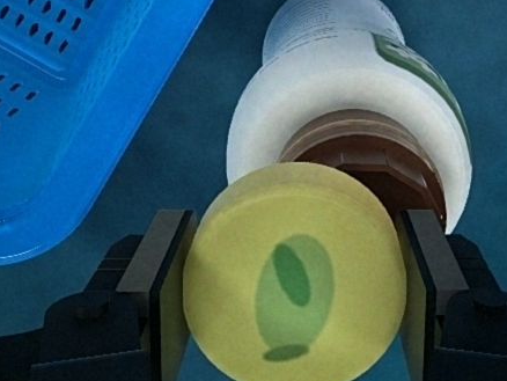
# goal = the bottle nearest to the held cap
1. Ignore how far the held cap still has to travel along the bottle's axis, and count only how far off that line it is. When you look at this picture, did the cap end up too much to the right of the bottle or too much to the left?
left
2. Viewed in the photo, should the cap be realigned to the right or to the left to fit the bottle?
Right
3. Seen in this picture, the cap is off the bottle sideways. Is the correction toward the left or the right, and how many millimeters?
Toward the right, 12.7 mm
